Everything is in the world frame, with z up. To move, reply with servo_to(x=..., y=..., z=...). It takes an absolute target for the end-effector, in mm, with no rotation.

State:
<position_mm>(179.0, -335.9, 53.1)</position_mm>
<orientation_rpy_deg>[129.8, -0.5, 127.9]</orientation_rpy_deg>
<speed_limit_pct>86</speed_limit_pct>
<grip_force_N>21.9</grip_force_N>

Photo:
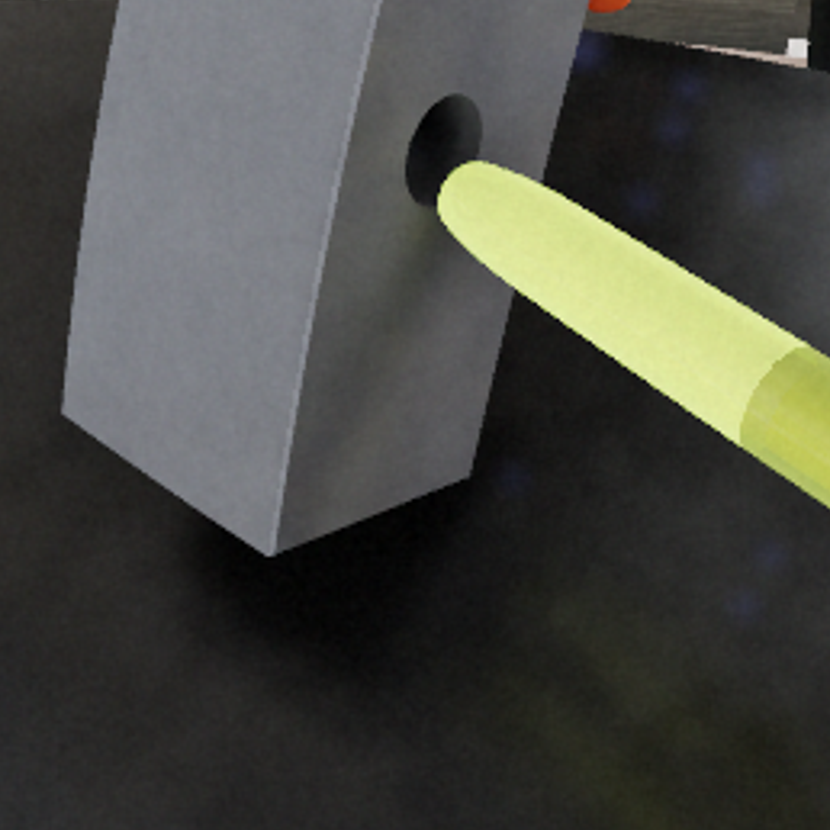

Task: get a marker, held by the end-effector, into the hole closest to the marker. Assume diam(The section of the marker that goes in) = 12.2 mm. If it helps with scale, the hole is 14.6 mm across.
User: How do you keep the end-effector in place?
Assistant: servo_to(x=179.0, y=-335.9, z=53.1)
